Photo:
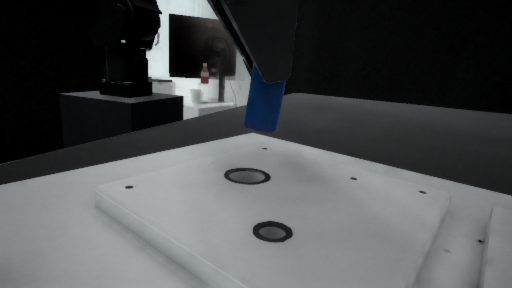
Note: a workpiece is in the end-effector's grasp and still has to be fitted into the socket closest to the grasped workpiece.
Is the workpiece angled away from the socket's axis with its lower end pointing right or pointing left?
Left

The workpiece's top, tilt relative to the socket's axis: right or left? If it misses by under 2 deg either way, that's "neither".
Right

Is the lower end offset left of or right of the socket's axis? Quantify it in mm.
Right, 5 mm

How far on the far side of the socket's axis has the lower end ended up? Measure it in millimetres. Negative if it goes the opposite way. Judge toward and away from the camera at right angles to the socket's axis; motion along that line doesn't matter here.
+8

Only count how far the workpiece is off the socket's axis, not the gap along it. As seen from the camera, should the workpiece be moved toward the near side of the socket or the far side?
near

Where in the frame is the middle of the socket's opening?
[246, 175]

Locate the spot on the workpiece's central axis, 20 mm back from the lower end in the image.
[267, 86]

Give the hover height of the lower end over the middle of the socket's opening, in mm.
21 mm

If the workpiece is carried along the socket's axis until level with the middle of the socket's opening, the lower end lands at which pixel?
[257, 170]
